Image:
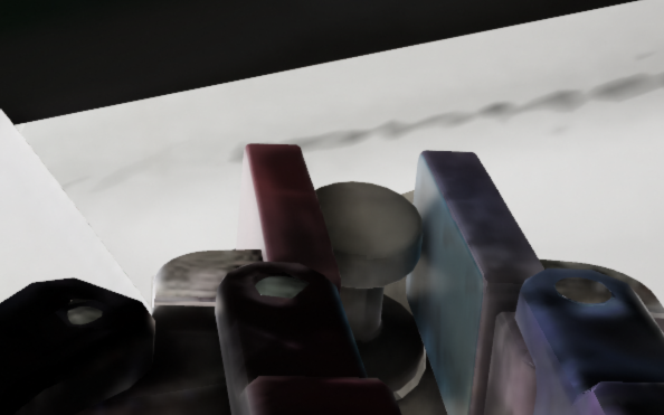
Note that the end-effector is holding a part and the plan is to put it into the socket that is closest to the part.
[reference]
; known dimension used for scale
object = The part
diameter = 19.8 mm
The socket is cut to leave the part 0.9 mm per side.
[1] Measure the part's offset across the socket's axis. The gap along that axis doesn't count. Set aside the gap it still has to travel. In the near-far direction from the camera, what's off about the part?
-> It's too near the camera.
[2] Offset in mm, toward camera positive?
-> 1.7 mm
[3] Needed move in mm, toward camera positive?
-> -1.7 mm
